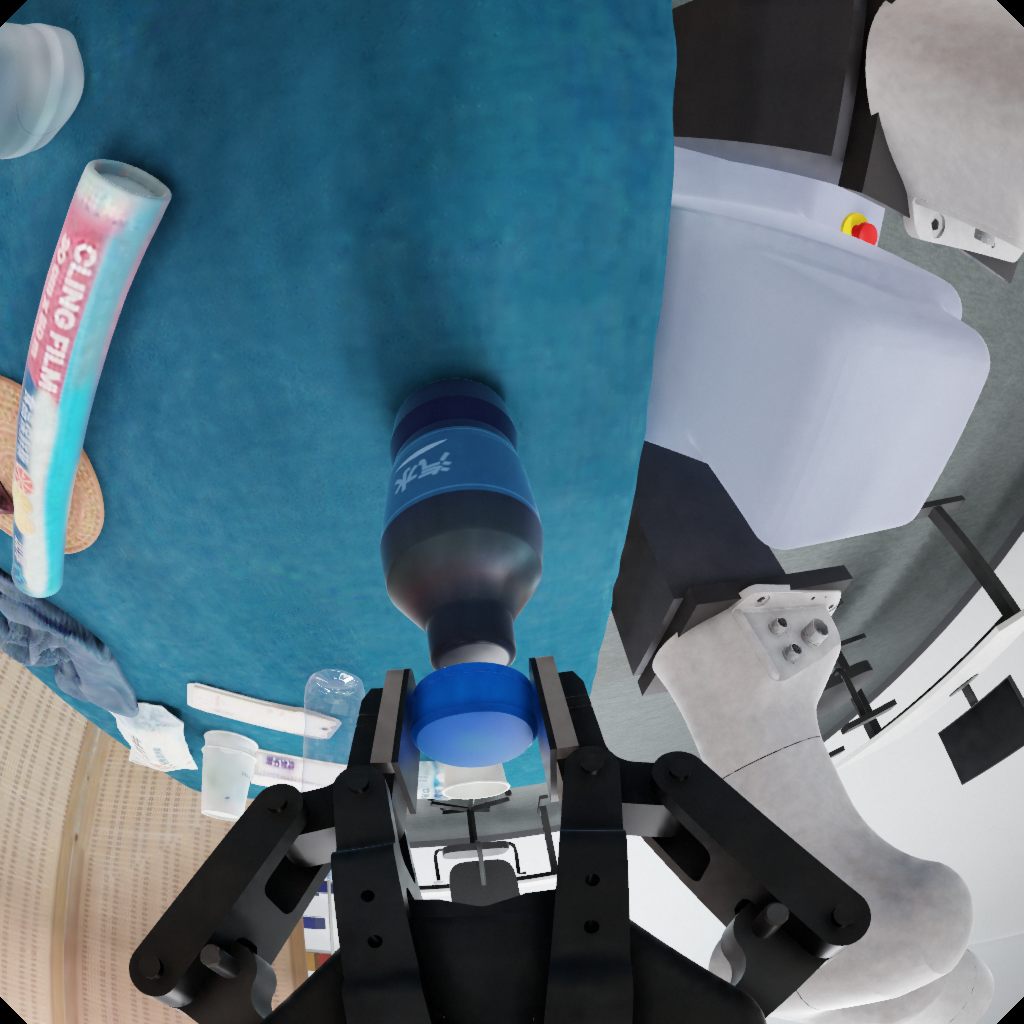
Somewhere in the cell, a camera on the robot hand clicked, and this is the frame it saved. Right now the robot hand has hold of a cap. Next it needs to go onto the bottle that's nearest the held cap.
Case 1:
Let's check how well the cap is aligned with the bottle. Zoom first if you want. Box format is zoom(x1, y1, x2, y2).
zoom(370, 480, 630, 740)
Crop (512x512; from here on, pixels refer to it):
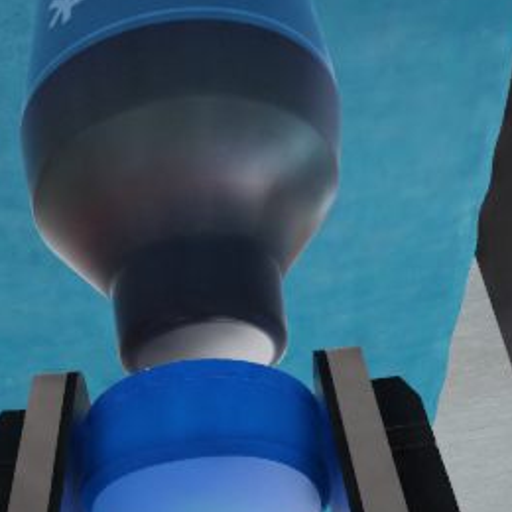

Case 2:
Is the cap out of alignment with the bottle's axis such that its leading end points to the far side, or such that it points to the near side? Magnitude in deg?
far side, 11°

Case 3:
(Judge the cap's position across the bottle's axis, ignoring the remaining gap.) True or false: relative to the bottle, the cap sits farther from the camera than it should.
False

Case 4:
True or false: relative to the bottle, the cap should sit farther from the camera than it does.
True

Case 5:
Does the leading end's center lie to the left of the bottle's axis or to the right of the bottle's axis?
left
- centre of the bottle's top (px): (204, 359)
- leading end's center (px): (203, 429)
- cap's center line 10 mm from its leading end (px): (207, 486)
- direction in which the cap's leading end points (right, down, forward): [-0.11, -0.52, 0.85]
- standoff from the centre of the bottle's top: 16.8 mm
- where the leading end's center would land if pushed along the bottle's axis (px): (192, 333)
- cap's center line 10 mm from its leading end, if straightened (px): (210, 492)
